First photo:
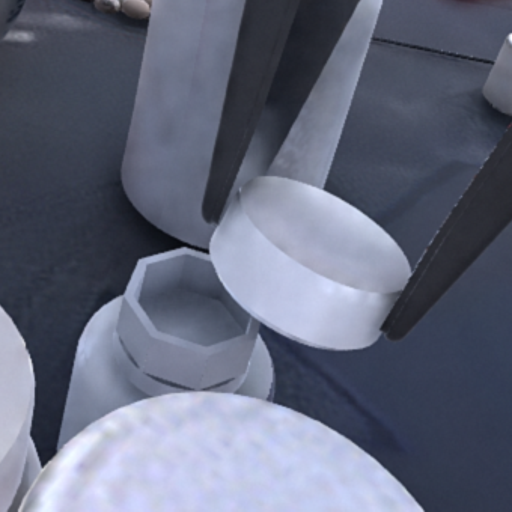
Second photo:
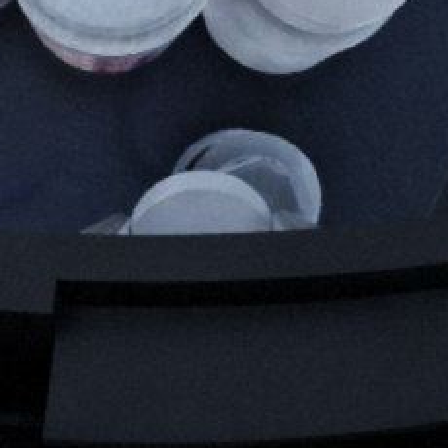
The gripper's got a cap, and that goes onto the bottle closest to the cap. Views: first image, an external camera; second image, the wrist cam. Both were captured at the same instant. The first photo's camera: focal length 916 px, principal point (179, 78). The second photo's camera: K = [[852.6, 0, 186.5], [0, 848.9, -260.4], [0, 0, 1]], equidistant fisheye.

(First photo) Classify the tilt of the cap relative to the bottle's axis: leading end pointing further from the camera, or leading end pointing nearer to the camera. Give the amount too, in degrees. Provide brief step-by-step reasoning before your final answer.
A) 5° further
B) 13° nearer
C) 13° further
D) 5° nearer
If it were straight, the cap would be seen about 49° from end-on
It's seen about 62° from end-on
Its back end leans 62 - 49 = 13° further from the camera, so its leading end points nearer to the camera
Answer: B
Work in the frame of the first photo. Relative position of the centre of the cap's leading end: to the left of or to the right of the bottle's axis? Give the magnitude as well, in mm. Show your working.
Leading end at (291, 290), bottle at (195, 297)
Gap along the axis ≈ 8.2 mm
Pushed straight on, it lands at (277, 330)
Its miss has a component of 87.9 px to the right
Scale that way ≈ 6.78 px/mm
Offset = 87.9 / 6.78 = 13.0 mm
Answer: Right, 13.0 mm
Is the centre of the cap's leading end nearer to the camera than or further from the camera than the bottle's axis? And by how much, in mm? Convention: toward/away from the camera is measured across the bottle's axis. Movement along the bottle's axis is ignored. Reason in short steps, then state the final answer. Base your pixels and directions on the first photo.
The first photo: leading end at (291, 290), bottle at (195, 297)
The second photo: leading end at (201, 231), bottle at (261, 210)
Let g be the gap along the axis, d the offset away from the first photo's camera, and s the offset to the right in the first photo
s ≈ 13.0 mm
In the first photo it looks 4.7 mm out along the axis: 0.73 g + 0.68 d - 0.04 s = 4.7
In the second photo it looks -6.3 mm out along the axis: 0.22 g + 0.8 d - 0.56 s = -6.3
Solving: g = 8.1 mm, d = -1.0 mm
Answer: Nearer, 1.0 mm
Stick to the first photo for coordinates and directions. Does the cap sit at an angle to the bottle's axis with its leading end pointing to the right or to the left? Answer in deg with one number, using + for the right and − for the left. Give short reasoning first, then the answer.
Leading end at (291, 290)
10 mm back along its center line: (322, 234)
If it were straight, that would be at (309, 237)
The difference has a component of 12.2 px to the right
At about 7.35 px/mm, that's 12.2 / 7.35 = 1.7 mm
Its back end leans asin(1.7 / 10) = 10° that way, so its leading end points to the left
Answer: -10
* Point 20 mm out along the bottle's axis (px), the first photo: (224, 194)
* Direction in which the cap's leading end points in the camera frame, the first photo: [-0.39, 0.86, 0.33]
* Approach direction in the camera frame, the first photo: [-0.19, 0.84, 0.51]
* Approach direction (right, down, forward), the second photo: [-0.09, 0.41, 0.91]
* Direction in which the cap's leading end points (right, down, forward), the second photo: [0.01, 0.17, 0.99]
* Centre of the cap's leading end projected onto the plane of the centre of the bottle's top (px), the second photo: (197, 225)
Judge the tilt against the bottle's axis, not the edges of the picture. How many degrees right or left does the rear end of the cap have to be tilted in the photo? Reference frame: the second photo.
6° right.
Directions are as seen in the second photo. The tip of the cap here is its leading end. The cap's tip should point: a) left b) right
a
